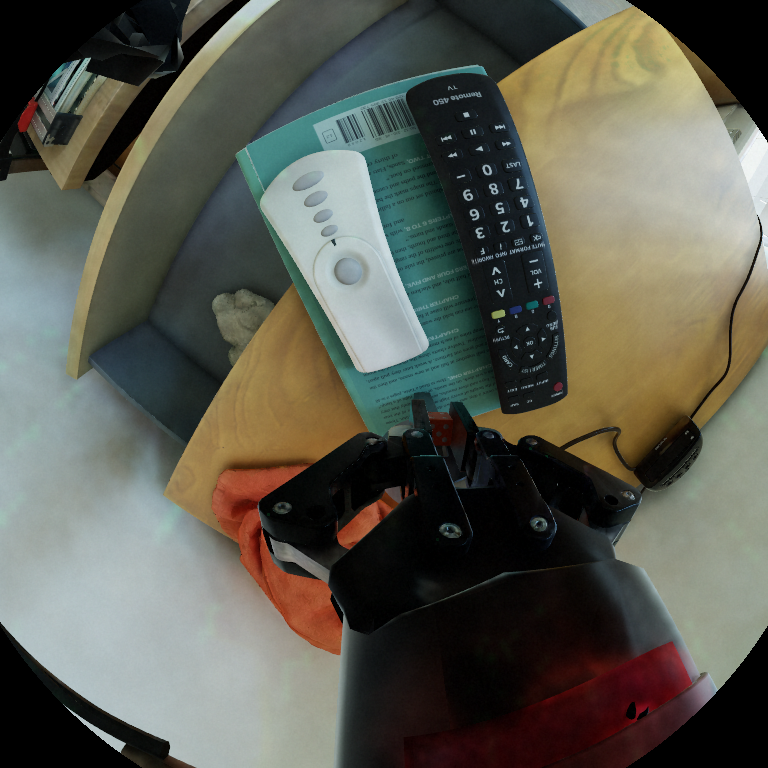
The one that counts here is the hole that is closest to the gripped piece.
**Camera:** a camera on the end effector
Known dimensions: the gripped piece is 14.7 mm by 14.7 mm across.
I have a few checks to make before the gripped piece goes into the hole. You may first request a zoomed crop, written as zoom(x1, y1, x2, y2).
zoom(380, 390, 480, 490)
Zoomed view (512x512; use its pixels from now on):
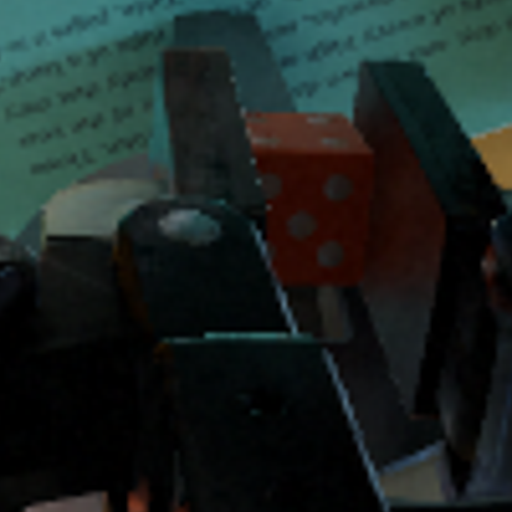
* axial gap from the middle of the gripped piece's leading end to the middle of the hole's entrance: 3 mm
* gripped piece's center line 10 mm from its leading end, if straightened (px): (287, 186)
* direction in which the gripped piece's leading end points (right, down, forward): [-0.04, 0.98, 0.21]
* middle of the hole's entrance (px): (261, 289)
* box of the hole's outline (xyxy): [182, 240, 344, 342]
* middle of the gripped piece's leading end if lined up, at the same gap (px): (262, 270)
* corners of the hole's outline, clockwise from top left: (182, 245), (324, 240), (344, 336), (192, 342)
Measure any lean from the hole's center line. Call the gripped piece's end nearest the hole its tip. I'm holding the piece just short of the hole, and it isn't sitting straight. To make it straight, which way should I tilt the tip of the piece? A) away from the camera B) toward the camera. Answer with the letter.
A
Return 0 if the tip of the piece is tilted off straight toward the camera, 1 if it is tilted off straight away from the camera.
0
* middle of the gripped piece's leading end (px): (281, 260)
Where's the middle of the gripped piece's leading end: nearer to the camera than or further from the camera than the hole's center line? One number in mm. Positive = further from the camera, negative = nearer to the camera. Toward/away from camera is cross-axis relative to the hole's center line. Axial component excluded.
2
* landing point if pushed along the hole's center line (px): (280, 280)
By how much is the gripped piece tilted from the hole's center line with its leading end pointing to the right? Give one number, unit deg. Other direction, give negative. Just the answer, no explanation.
-2
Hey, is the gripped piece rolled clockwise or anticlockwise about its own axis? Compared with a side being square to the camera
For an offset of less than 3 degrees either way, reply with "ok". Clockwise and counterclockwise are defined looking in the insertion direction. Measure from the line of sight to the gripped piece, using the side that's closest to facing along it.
anticlockwise
